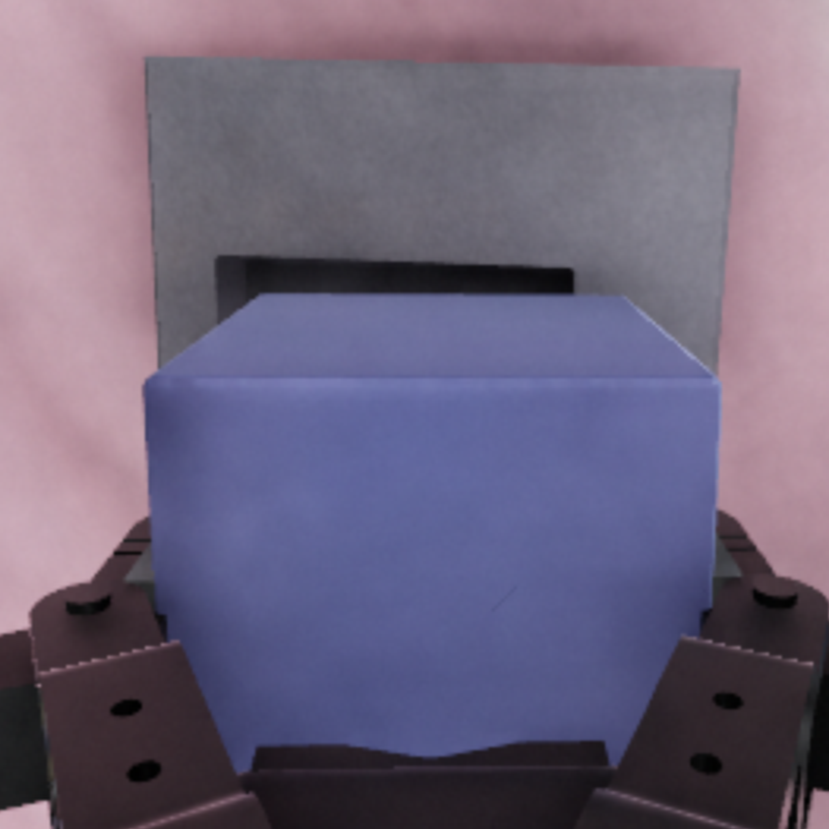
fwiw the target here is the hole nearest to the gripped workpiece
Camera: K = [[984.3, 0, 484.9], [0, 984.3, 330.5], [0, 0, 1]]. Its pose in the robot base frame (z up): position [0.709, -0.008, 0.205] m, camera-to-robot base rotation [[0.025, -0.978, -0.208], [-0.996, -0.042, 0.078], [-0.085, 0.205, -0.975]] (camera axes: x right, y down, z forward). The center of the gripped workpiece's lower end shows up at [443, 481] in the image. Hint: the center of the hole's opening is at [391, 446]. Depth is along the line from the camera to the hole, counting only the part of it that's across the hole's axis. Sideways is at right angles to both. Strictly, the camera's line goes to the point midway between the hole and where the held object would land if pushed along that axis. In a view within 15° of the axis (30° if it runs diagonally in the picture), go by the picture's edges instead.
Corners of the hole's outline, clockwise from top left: [214, 254], [575, 267], [559, 628], [226, 606]

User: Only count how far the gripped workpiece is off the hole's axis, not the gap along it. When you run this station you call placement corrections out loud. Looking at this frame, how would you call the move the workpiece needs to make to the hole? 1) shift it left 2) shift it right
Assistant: 1
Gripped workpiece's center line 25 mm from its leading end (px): [441, 532]

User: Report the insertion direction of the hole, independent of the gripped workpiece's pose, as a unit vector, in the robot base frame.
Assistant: [0.00, 0.00, -1.00]

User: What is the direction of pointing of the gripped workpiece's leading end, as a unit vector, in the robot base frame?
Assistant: [-0.03, 0.11, -0.99]

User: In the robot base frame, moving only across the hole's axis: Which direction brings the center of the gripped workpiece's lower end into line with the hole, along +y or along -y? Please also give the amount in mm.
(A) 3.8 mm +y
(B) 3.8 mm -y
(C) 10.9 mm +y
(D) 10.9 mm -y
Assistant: C
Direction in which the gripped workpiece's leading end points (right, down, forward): [-0.03, -0.18, 0.98]
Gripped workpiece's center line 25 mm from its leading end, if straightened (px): [423, 536]

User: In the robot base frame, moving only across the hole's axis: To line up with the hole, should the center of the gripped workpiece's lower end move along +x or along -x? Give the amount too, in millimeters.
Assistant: 4.3 mm +x
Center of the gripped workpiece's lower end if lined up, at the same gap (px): [385, 457]
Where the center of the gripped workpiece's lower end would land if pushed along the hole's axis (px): [447, 470]
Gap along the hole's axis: 6.3 mm

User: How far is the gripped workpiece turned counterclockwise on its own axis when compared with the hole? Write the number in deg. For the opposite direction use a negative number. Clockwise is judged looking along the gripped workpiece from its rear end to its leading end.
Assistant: +1

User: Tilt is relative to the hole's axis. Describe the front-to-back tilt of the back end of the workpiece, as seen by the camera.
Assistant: Leaning toward the camera
